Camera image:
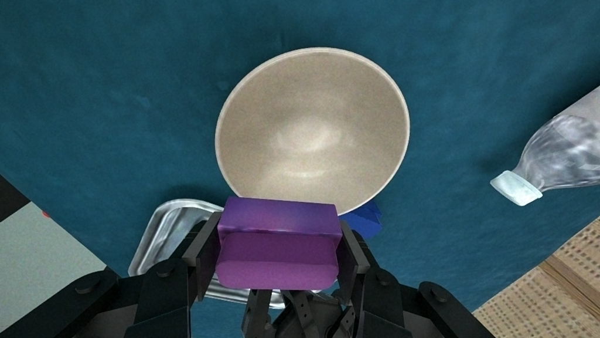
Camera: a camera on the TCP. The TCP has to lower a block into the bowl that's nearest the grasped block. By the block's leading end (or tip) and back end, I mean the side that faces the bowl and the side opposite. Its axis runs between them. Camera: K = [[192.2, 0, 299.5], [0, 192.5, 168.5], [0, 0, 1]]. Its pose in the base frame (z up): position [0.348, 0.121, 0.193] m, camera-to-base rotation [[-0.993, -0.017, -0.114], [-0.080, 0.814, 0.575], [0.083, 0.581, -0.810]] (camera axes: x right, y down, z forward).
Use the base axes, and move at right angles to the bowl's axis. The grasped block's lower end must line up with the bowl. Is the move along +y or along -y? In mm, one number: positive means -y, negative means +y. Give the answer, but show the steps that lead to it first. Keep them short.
Move right ≈ 24.8 mm, along [-0.99, -0.16, 0.00]
Move to the far side ≈ -25.9 mm, along [-0.16, 0.99, 0.00]
y: 24.8 × -0.16 + -25.9 × 0.99 = -29.6 mm
Final answer: 29.6
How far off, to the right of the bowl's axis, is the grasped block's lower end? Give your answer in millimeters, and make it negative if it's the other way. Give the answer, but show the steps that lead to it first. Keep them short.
Leading end at [281, 216], bowl at [314, 159]
Gap along the axis ≈ 20.8 mm
Pushed straight in, it lands at [281, 193]
Its miss has a component of 37.0 px left
Scale that way ≈ 1.49 px/mm
Offset = 37.0 / 1.49 = 24.8 mm
Final answer: -24.8
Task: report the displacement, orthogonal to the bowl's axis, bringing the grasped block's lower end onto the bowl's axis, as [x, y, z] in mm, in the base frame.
[-20.3, -29.5, 0.0]
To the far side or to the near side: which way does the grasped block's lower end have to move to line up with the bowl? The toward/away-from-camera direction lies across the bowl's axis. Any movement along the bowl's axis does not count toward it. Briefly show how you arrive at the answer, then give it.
Leading end at [281, 216], bowl at [314, 159]
Gap along the axis ≈ 20.8 mm
Pushed straight in, it lands at [281, 193]
Its miss has a component of 30.4 px to the far side
Scale that way ≈ 1.17 px/mm
Offset = 30.4 / 1.17 = 26.0 mm
Final answer: near side
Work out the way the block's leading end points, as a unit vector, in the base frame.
[-0.06, -0.02, -1.00]
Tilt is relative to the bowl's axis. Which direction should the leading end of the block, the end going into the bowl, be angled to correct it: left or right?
left
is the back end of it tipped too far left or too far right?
left
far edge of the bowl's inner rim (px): [317, 219]
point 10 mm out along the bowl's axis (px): [317, 168]
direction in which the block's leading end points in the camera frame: [-0.02, -0.59, 0.81]
